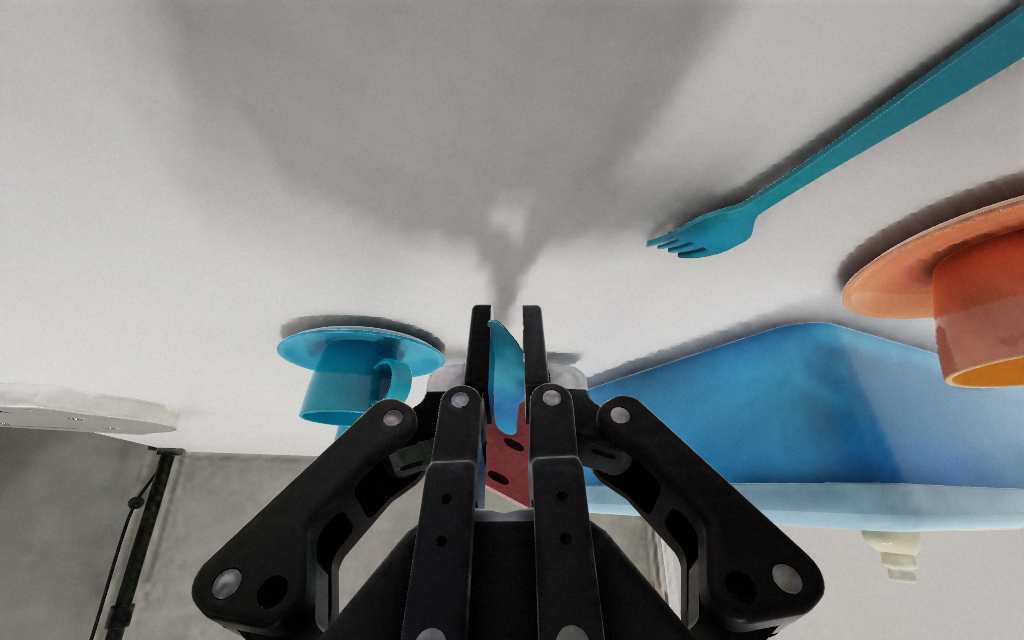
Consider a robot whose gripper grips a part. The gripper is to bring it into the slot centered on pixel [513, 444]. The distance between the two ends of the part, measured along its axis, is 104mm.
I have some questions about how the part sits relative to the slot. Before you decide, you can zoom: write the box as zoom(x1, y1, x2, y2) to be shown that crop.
zoom(460, 370, 560, 470)
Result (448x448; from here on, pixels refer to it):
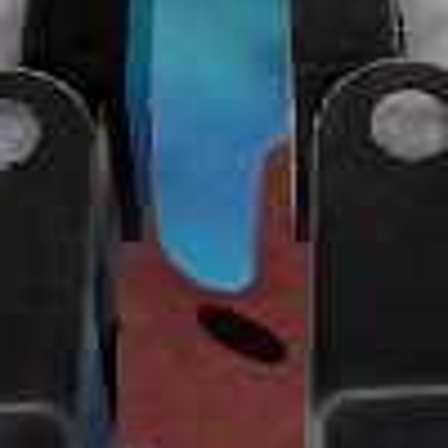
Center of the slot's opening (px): [241, 334]
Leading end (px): [206, 277]
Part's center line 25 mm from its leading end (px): [207, 199]
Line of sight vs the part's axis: 19 degrees
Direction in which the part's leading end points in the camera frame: [-0.01, 0.54, 0.84]
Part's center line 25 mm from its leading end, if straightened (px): [241, 245]
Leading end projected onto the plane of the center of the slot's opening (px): [173, 308]
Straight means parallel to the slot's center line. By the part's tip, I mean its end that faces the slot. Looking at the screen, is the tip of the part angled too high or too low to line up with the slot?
Too low
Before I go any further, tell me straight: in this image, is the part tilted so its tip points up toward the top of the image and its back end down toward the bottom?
No
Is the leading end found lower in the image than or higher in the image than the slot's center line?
Higher
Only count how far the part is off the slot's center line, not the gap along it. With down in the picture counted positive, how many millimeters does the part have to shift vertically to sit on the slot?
3.2 mm
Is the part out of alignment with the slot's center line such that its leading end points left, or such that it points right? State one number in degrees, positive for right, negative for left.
+8
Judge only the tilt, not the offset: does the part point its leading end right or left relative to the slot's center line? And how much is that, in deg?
8 degrees right
